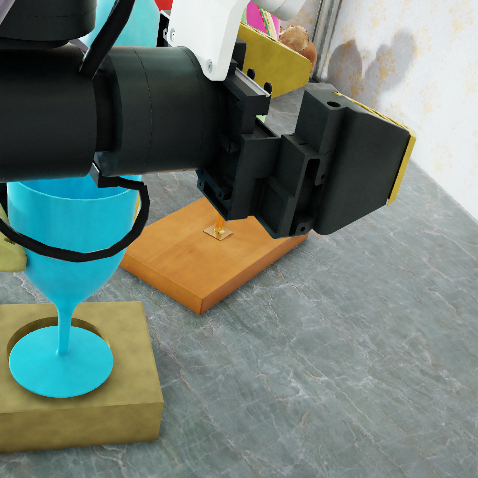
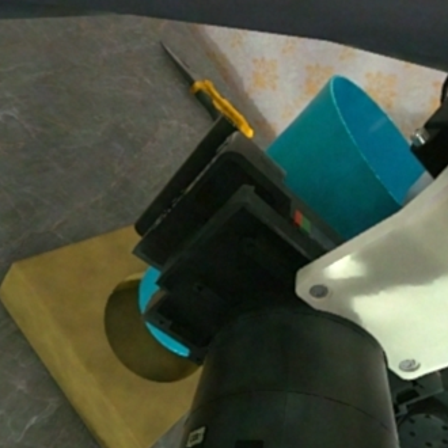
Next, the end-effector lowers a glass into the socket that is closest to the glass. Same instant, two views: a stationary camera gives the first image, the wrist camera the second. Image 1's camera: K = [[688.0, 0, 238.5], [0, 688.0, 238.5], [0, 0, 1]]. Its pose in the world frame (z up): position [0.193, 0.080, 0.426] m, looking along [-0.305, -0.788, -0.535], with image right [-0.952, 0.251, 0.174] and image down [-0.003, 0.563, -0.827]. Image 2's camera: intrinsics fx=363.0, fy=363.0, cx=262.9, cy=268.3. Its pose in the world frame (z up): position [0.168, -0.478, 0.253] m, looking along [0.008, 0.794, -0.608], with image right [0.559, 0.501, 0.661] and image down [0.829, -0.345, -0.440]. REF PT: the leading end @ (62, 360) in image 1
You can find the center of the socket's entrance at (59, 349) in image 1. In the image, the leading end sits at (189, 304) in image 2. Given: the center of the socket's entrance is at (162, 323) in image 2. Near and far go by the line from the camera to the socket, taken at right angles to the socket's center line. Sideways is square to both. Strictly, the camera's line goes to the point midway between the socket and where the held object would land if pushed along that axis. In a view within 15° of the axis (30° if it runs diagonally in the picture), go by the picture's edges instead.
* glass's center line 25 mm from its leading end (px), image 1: (63, 335)
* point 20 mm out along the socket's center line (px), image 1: (60, 329)
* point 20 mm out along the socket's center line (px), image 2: (178, 313)
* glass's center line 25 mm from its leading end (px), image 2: (209, 290)
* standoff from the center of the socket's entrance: 8.4 mm
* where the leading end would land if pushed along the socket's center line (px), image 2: (183, 309)
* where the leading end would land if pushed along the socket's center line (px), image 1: (61, 368)

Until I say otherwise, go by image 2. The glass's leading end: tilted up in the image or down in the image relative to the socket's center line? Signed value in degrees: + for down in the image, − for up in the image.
1

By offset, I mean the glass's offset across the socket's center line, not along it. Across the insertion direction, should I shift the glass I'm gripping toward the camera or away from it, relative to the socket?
I should shift it toward the camera.

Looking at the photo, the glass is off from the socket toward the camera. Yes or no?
No

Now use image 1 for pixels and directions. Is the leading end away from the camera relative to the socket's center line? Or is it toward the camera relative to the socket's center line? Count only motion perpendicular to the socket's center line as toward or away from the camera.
toward

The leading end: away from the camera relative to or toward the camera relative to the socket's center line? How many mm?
21.1 mm toward
